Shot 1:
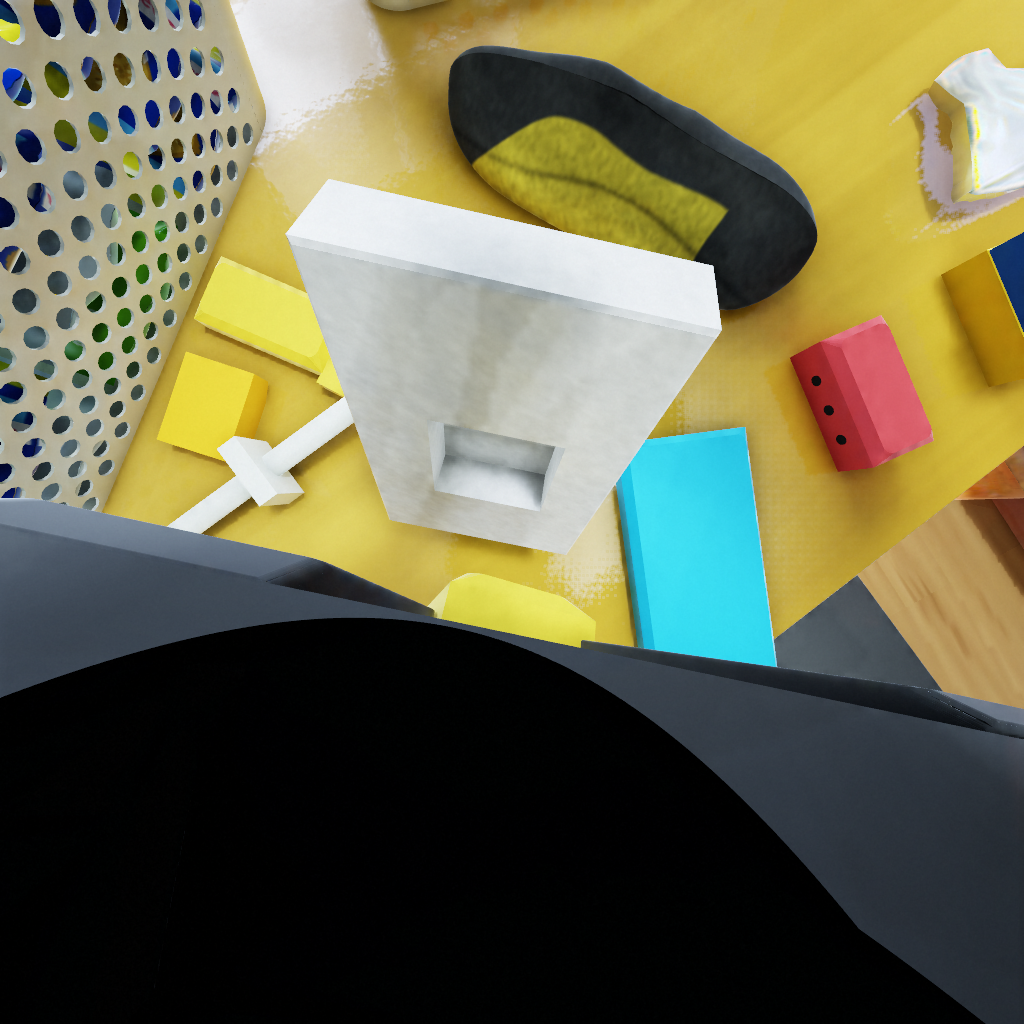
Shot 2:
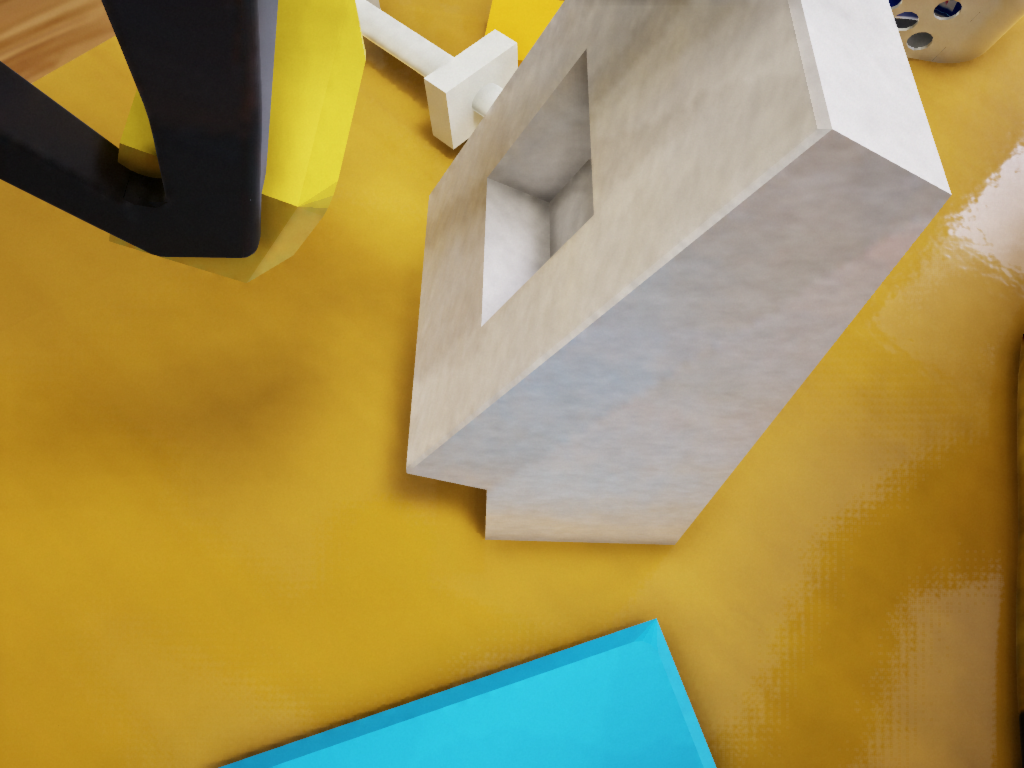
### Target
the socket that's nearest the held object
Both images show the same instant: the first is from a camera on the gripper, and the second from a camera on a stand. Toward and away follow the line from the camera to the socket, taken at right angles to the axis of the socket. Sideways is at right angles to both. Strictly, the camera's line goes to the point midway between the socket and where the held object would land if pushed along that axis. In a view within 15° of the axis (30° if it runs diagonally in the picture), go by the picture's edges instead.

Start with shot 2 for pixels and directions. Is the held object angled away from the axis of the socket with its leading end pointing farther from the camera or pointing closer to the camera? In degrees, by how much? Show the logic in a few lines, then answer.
If it were straight, the held object would be seen about 82° from end-on
It's seen about 82° from end-on
Its tail end leans 82 - 82 = 0°
So: 0 deg
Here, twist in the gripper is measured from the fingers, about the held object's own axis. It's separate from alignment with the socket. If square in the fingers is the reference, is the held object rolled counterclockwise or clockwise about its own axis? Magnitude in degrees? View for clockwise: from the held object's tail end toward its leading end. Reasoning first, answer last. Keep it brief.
Across its leading end, its midline runs from (305, 244) to (345, 78)
Square in the fingers, that would run from (310, 236) to (339, 88)
So it's rolled about 11° clockwise
So: Clockwise, 11 deg
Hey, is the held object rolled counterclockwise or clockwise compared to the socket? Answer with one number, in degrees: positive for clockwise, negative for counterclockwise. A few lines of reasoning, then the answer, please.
Across its leading end, its midline runs from (305, 244) to (345, 78)
Matched to the socket, that would run from (312, 233) to (337, 92)
So it's rolled about 14° clockwise
So: 14
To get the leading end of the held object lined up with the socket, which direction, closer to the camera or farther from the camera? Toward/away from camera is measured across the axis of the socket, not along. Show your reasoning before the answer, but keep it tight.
Shot 2: leading end at (326, 159), socket at (531, 193)
Shot 1: leading end at (503, 597), socket at (491, 472)
Let g be the gap along the axis, d the offset away from shot 2's camera, and s the offset downward in shot 2
s ≈ 6.6 mm
In shot 2 it looks 29.6 mm out along the axis: 0.93 g + 0.38 d - 0.01 s = 29.6
In shot 1 it looks 9.5 mm across the axis (right is positive): -0.67 d + 0.74 s = 9.5
Solving: g = 34.7 mm, d = -6.9 mm
So: Farther
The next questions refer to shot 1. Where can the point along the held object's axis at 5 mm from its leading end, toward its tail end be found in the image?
(499, 617)
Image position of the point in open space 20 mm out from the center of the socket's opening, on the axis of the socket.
(477, 535)
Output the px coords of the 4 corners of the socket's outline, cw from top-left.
(426, 419), (565, 448), (539, 511), (434, 490)
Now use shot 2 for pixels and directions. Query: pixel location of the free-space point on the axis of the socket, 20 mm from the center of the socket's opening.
(423, 149)
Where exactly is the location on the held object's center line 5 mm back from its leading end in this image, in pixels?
(291, 145)
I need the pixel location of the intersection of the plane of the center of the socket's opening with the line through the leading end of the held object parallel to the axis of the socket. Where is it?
(532, 236)
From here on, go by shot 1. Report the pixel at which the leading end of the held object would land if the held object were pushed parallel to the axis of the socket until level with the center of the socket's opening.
(524, 478)
